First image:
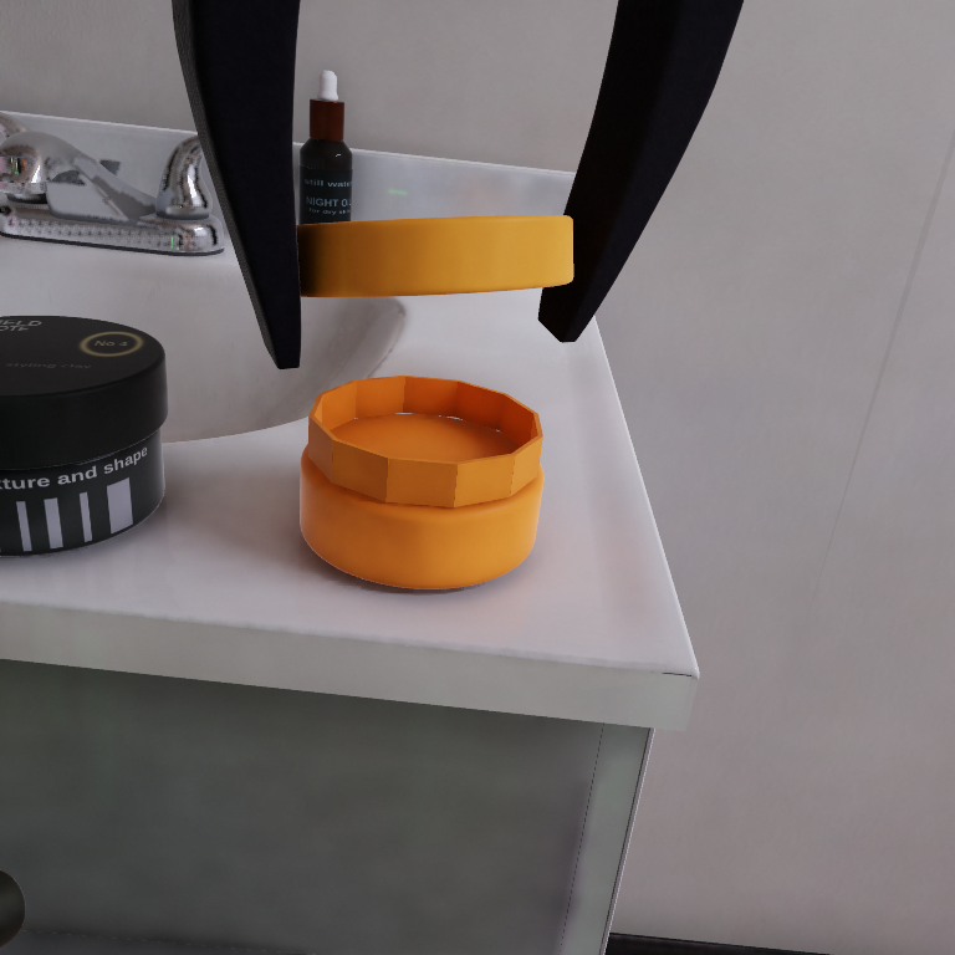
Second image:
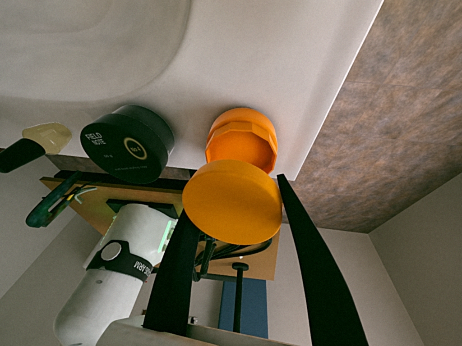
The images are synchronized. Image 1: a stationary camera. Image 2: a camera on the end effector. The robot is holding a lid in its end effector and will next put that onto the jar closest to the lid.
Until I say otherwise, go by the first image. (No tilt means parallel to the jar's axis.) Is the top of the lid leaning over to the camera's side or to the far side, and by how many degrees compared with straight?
To the far side, 11 degrees.

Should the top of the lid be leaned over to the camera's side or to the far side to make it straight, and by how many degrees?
To the camera's side, 11 degrees.

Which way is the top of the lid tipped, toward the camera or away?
away

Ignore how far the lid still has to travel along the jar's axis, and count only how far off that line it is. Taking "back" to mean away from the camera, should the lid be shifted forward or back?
back

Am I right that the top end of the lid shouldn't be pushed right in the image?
No

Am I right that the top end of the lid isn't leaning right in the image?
Yes

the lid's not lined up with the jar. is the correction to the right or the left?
to the right

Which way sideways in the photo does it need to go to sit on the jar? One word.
right

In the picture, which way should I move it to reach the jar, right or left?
right
